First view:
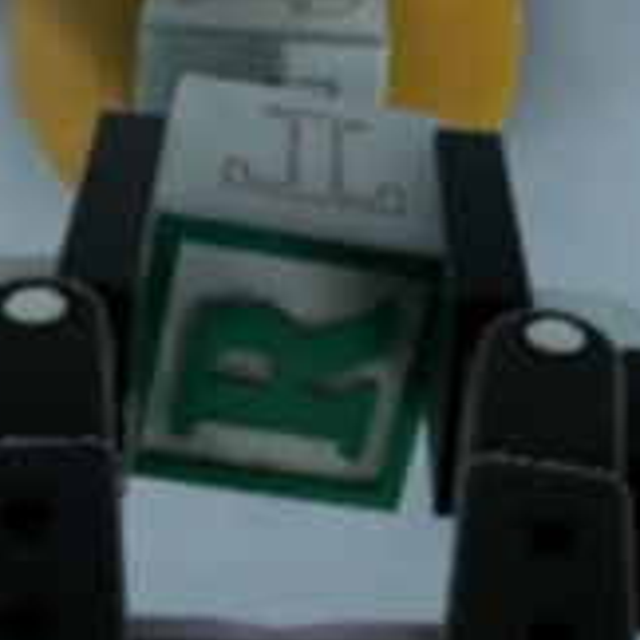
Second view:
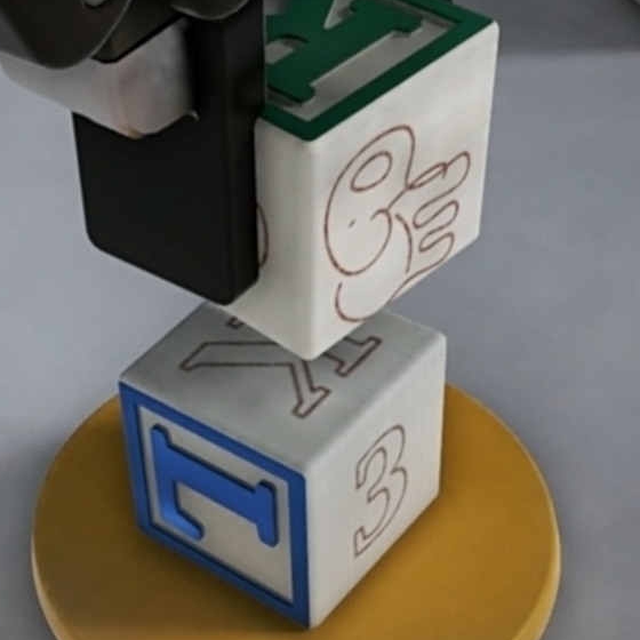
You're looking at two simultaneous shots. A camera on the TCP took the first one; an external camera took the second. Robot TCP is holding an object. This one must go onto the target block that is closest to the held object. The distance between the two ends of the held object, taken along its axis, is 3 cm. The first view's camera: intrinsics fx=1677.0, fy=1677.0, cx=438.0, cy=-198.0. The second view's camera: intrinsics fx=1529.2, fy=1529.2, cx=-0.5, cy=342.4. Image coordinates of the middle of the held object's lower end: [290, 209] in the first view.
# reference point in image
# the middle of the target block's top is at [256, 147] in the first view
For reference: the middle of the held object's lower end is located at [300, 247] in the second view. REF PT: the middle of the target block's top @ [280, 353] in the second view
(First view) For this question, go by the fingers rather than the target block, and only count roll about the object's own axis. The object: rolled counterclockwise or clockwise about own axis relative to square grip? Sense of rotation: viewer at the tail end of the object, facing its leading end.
clockwise
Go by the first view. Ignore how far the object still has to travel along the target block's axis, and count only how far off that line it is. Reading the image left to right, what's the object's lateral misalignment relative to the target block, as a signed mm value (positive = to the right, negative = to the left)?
+4.4 mm
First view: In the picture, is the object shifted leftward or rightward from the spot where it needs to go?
It's shifted rightward.
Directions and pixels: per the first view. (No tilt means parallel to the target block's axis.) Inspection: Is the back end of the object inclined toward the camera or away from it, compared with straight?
The back end is inclined 2° away from the camera.
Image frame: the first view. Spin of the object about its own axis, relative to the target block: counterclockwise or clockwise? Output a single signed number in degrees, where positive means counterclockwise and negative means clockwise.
-7
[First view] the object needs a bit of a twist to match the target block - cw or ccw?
ccw
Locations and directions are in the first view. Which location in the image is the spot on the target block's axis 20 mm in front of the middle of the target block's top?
[249, 228]
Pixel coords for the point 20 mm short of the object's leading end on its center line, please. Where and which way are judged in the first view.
[285, 309]
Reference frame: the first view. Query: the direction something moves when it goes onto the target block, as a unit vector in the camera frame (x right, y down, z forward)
[-0.06, -0.25, 0.97]
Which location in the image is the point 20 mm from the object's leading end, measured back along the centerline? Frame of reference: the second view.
[300, 110]
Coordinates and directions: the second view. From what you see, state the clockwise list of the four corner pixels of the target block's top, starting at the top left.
[111, 375], [255, 250], [451, 332], [308, 476]
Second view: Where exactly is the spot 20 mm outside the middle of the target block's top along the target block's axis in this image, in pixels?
[274, 229]
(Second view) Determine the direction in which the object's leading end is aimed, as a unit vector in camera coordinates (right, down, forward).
[0.13, 0.73, 0.67]
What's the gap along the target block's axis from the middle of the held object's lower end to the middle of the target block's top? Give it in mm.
14.5 mm
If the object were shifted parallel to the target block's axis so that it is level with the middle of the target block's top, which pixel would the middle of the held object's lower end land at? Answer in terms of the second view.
[303, 335]
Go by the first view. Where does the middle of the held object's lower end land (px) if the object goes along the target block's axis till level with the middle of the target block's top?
[293, 152]
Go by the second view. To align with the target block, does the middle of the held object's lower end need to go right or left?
left
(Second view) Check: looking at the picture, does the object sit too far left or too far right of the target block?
Too far right
